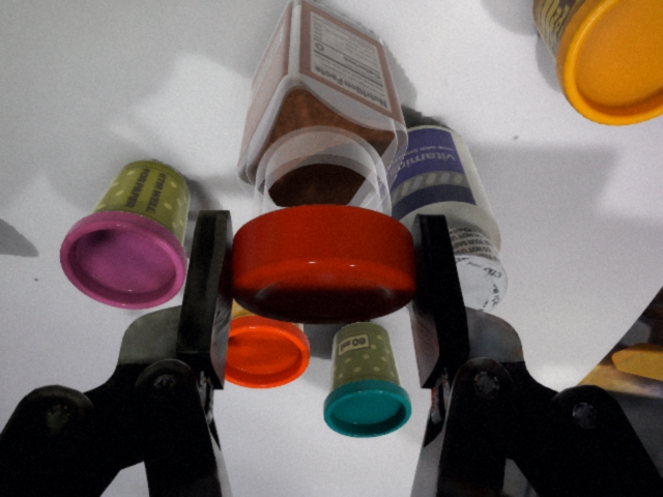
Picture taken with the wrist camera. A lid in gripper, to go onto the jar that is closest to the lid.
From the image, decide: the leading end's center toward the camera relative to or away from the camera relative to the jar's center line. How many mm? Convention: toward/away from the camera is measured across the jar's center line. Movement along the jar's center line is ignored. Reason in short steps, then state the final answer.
Leading end at (323,246), jar at (322,215)
Gap along the axis ≈ 16.3 mm
Pushed straight on, it lands at (322,206)
Its miss has a component of 8.6 px toward the camera
Scale that way ≈ 2.92 px/mm
Offset = 8.6 / 2.92 = 2.9 mm
So: Toward, 2.9 mm

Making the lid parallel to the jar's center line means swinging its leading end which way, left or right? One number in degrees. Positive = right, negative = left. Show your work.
Leading end at (323,246)
10 mm back along its center line: (323,284)
If it were straight, that would be at (323,274)
The difference has a component of 0.8 px left
At about 4.22 px/mm, that's 0.8 / 4.22 = 0.2 mm
Its rear end leans asin(0.2 / 10) = 1° that way, so its leading end points right
So: -1

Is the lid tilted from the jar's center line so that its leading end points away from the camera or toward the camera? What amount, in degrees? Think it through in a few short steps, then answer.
If it were straight, the lid would be seen about 41° from end-on
It's seen about 66° from end-on
Its rear end leans 66 - 41 = 25° away from the camera, so its leading end points toward the camera
So: Toward, 25 degrees

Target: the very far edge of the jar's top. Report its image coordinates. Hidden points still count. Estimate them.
(323,266)

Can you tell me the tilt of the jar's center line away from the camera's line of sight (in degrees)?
38 degrees

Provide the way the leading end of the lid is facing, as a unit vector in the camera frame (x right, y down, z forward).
[-0.01, -0.91, 0.41]
